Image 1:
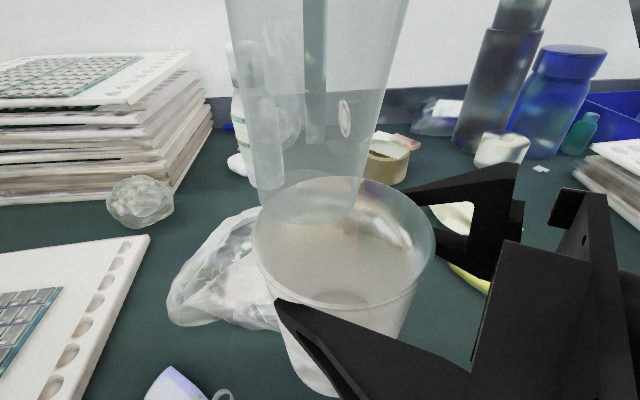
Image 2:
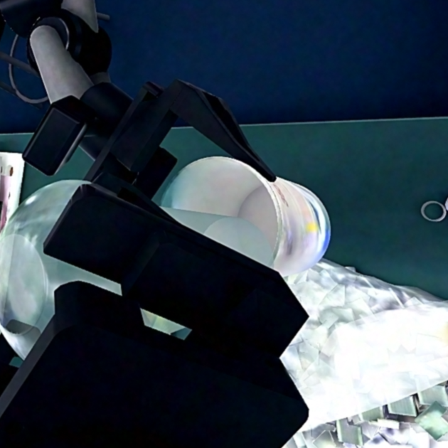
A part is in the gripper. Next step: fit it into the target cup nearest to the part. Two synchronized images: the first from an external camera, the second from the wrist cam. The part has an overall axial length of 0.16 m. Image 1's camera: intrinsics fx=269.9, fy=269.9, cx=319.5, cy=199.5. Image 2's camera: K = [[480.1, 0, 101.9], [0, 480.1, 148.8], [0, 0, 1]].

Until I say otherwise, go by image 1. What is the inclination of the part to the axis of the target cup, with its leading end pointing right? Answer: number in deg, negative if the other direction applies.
-6
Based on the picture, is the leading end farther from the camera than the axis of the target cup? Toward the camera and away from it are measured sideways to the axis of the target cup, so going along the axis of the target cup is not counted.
Yes
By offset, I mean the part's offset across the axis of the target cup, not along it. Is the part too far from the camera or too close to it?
Too far from the camera, by 20.8 mm.
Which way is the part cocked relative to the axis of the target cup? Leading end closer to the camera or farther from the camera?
Closer
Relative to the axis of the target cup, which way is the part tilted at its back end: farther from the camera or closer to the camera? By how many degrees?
2° farther
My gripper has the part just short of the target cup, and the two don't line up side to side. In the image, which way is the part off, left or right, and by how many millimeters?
Left, 16.9 mm
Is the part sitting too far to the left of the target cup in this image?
Yes
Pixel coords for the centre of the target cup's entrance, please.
[341, 225]
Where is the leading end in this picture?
[307, 193]
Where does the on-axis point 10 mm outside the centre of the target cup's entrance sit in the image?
[341, 210]
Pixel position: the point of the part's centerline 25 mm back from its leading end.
[309, 151]
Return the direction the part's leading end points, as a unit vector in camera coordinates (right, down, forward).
[-0.07, 0.80, 0.59]
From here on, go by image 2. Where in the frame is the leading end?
[233, 259]
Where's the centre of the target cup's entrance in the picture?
[213, 223]
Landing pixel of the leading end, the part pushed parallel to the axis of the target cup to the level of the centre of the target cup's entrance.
[236, 259]
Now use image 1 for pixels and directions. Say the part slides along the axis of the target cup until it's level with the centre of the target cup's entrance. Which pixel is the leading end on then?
[308, 199]
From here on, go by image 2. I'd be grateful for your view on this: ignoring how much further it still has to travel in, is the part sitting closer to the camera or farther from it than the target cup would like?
closer
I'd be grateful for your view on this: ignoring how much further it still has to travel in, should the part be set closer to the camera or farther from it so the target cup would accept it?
farther
